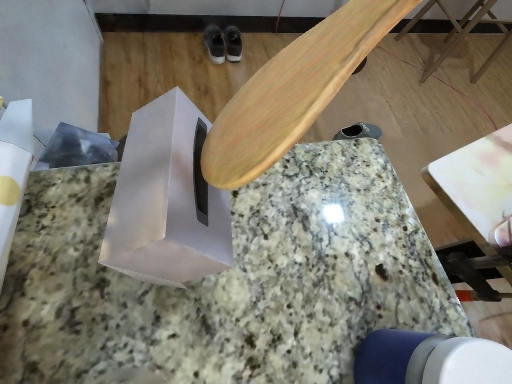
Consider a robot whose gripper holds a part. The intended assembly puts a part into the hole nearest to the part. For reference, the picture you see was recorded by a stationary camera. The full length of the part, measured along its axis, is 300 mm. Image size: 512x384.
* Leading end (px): [203, 164]
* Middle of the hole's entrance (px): [200, 163]
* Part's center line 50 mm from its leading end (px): [266, 110]
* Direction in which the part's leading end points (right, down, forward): [-0.72, 0.46, 0.53]
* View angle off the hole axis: 62°
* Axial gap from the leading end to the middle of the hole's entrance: 2.1 mm
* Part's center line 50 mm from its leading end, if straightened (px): [282, 127]
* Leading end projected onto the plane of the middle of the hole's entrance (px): [200, 165]
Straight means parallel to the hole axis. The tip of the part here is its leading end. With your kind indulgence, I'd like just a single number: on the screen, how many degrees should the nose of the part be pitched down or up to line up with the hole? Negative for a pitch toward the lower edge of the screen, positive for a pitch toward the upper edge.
+12°
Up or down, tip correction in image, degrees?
Up 12°
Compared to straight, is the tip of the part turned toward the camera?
No
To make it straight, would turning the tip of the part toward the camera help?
Yes
